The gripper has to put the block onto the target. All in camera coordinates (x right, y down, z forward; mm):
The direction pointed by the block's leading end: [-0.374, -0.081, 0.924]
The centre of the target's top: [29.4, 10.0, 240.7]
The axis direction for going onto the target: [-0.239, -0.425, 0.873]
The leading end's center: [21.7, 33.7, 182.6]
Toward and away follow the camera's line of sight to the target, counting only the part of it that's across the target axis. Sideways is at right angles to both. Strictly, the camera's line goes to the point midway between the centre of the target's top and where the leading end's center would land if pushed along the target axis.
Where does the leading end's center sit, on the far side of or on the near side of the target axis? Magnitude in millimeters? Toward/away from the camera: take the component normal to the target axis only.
15.1 mm to the near side
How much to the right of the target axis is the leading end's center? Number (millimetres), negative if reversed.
-17.1
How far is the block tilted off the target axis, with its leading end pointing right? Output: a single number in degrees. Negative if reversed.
-18
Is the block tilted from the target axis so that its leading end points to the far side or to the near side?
far side
